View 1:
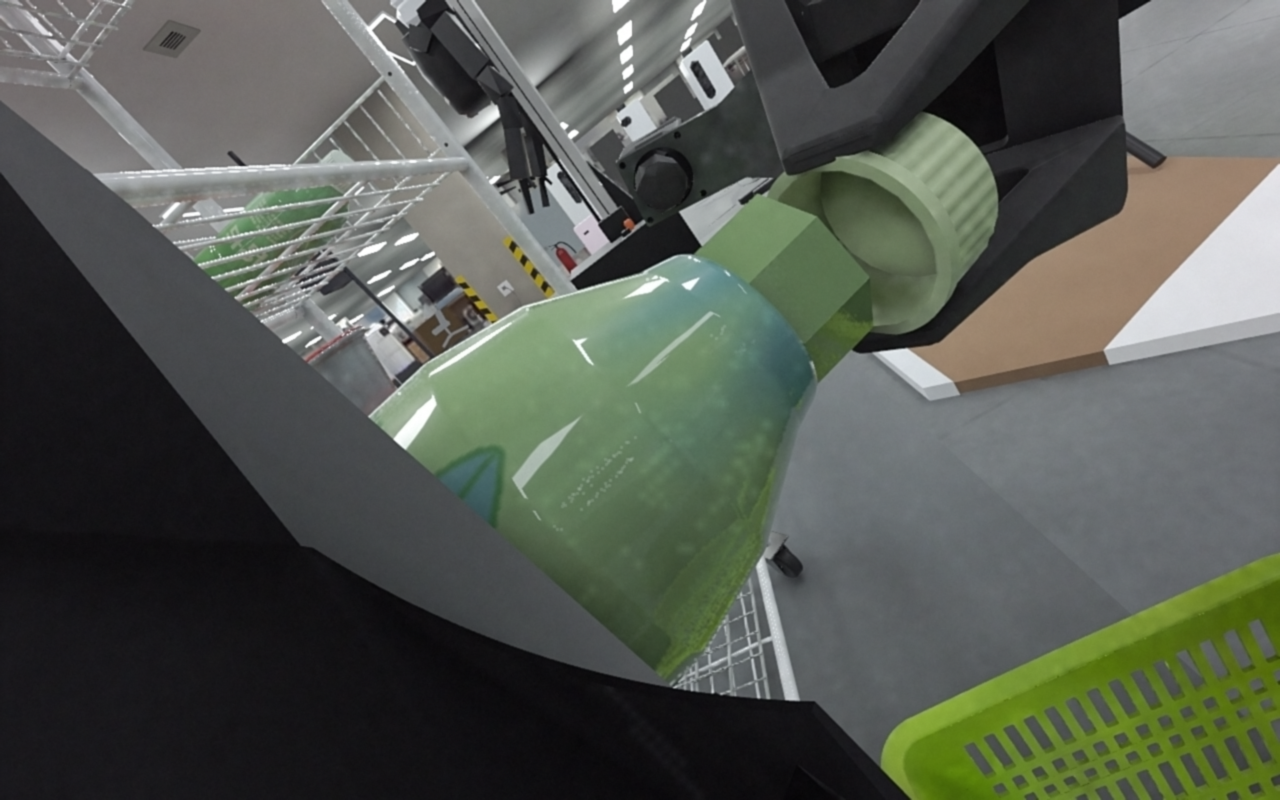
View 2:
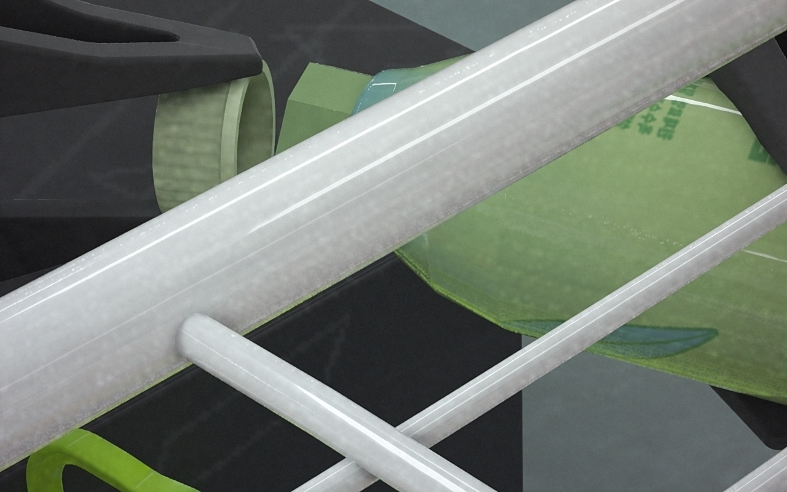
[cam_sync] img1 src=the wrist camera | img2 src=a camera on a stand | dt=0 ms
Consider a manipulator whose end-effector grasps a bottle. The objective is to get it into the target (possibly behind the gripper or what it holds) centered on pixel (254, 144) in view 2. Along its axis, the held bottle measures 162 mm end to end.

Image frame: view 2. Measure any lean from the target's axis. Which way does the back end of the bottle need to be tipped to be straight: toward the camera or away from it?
The back end needs to be tipped away from the camera.
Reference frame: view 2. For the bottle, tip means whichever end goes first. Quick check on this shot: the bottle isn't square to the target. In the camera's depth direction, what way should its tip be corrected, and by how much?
Toward the camera, 7°
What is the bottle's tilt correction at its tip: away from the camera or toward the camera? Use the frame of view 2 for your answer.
The tip needs 7° toward the camera.
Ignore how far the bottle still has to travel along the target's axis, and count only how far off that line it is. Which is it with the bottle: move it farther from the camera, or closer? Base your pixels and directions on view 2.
Move it farther from the camera, 2 mm.
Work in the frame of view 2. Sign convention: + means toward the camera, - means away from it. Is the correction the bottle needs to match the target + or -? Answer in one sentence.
The correction is -.
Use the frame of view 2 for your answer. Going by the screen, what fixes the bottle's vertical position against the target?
Bring it lower
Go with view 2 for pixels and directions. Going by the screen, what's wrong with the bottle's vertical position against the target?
It's high
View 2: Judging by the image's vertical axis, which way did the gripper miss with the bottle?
Up
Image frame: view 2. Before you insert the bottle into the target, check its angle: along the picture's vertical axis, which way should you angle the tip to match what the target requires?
Down
